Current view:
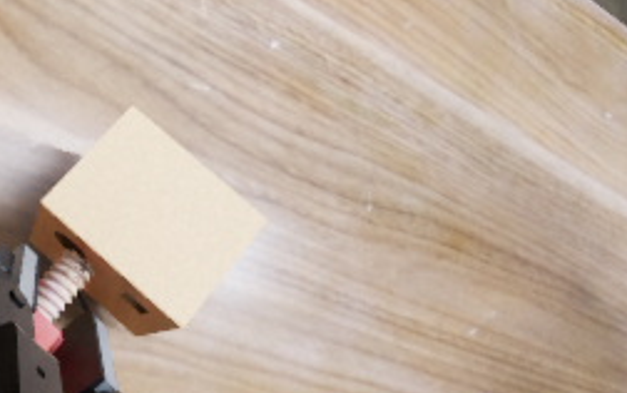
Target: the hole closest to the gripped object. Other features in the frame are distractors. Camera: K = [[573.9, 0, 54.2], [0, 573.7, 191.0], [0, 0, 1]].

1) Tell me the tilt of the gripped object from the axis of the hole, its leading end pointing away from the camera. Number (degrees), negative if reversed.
-1
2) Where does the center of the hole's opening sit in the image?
[70, 246]
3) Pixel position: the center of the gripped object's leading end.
[81, 260]
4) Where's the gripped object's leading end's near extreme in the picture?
[84, 257]
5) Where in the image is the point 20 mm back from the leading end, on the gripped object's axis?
[39, 308]
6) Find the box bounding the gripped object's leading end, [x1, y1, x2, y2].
[67, 247, 96, 274]
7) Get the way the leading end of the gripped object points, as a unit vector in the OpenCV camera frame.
[0.66, -0.70, 0.27]
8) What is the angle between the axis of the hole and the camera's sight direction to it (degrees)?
76°
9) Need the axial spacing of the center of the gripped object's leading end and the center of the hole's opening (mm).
1 mm
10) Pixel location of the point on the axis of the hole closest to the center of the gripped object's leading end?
[67, 248]
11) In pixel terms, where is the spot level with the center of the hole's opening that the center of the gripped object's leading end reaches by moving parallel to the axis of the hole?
[83, 258]
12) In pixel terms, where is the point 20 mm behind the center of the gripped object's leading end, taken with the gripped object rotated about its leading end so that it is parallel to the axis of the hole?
[39, 308]
